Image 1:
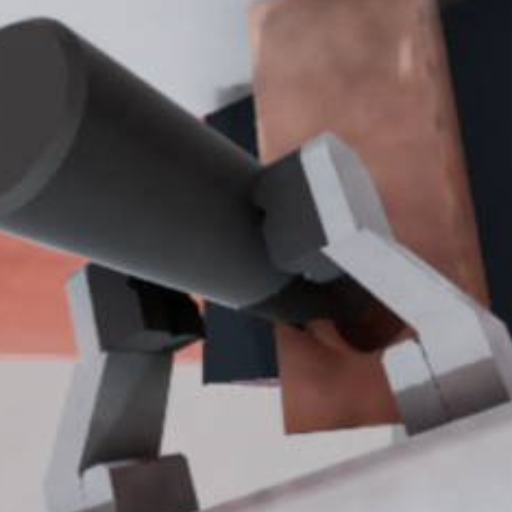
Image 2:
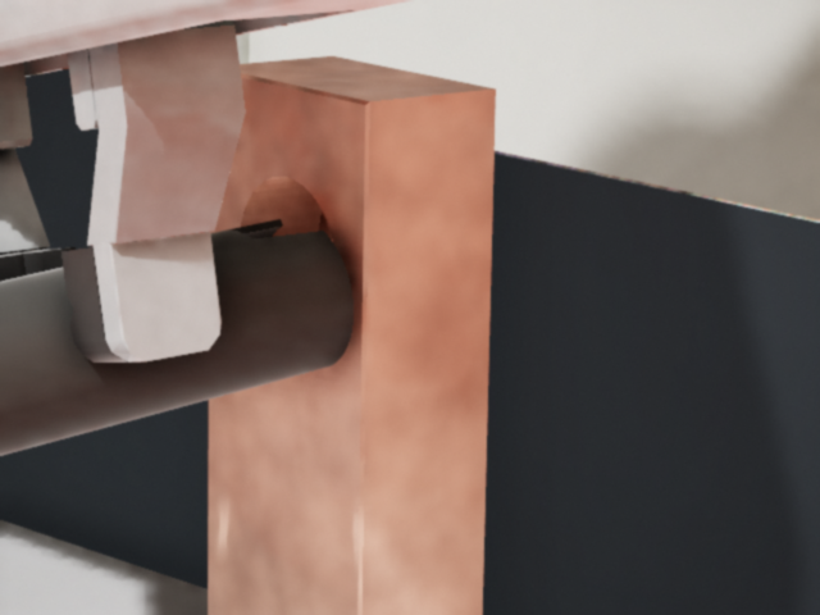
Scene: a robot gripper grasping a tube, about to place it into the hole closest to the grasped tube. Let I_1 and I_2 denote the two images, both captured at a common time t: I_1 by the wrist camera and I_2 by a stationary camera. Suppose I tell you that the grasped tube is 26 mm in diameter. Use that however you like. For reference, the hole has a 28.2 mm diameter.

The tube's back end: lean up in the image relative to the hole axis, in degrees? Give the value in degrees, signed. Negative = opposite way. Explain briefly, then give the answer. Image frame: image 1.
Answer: Leading end at (323, 276)
50 mm back along its center line: (194, 212)
If it were straight, that would be at (201, 232)
The difference has a component of 17.0 px up in the image
At about 6.08 px/mm, that's 17.0 / 6.08 = 2.8 mm
Its back end leans asin(2.8 / 50) = 3° that way, so its leading end points down in the image
=> 3
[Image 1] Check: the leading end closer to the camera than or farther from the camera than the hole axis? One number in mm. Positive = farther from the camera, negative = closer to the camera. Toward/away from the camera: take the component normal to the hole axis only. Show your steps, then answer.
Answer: Image 1: leading end at (323, 276), hole at (356, 289)
Image 2: leading end at (305, 292), hole at (286, 259)
Let g be the gap along the axis, d the offset away from image 1's camera, and s the offset downward in image 1
s ≈ -0.2 mm
In image 1 it looks 8.1 mm out along the axis: 0.38 g + 0.93 d = 8.1
In image 2 it looks -2.3 mm out along the axis: 0.82 g - 0.42 d - 0.39 s = -2.3
Solving: g = 1.3 mm, d = 8.2 mm
=> 8.2
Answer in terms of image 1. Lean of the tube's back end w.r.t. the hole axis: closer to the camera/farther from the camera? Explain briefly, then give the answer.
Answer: If it were straight, the tube would be seen about 25° from end-on
It's seen about 29° from end-on
Its back end leans 29 - 25 = 4° farther from the camera, so its leading end points closer to the camera
=> Farther
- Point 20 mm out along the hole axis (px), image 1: (320, 276)
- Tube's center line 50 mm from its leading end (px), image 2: (49, 356)
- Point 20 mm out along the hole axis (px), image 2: (187, 273)
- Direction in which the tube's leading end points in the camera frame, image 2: [0.77, -0.20, 0.60]
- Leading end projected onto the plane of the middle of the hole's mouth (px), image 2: (311, 291)
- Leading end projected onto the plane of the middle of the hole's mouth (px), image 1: (325, 277)
